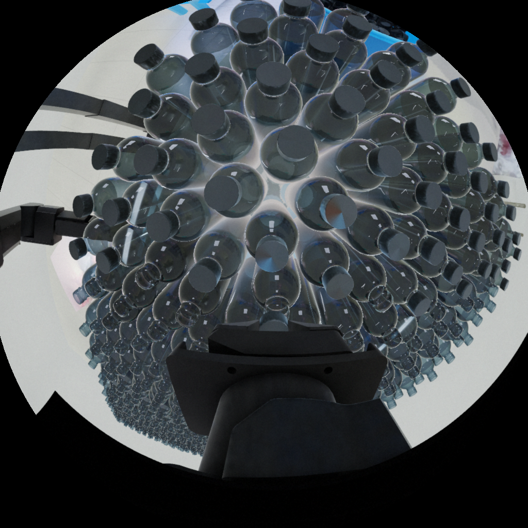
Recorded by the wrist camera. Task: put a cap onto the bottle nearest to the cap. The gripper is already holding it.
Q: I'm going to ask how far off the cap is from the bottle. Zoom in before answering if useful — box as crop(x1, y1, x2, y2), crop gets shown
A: crop(220, 270, 320, 370)
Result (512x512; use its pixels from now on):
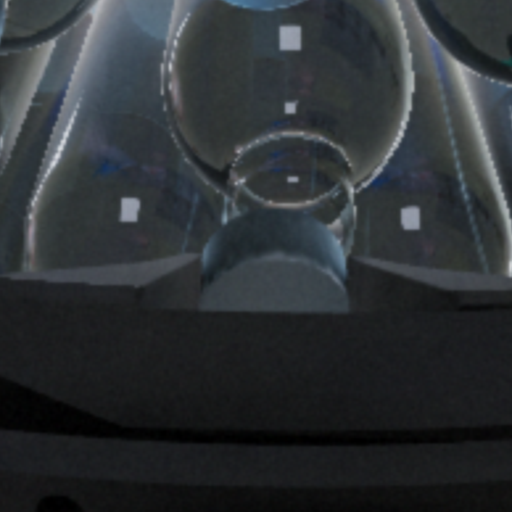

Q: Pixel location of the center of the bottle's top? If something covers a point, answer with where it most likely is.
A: (292, 236)

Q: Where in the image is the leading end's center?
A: (272, 268)

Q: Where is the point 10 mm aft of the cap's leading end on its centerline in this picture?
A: (273, 299)

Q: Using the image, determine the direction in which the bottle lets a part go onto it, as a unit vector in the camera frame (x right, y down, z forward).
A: [0.04, -0.40, 0.91]

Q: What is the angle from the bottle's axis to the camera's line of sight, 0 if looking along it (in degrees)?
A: 40°

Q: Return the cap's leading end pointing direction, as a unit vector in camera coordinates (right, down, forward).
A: [0.03, -0.29, 0.96]

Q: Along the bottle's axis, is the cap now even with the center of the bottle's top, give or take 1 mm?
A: No

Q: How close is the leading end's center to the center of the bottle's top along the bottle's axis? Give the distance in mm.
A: 4.9 mm

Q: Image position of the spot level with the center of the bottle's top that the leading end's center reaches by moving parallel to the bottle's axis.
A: (272, 252)

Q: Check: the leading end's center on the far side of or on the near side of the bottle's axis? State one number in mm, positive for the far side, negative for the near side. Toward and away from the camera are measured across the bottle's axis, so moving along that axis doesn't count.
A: 4.0

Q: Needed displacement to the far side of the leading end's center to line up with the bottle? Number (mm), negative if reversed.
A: -4.0

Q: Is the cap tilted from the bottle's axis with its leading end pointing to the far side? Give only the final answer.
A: Yes

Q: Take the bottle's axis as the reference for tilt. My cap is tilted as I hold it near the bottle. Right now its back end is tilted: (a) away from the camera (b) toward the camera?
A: b
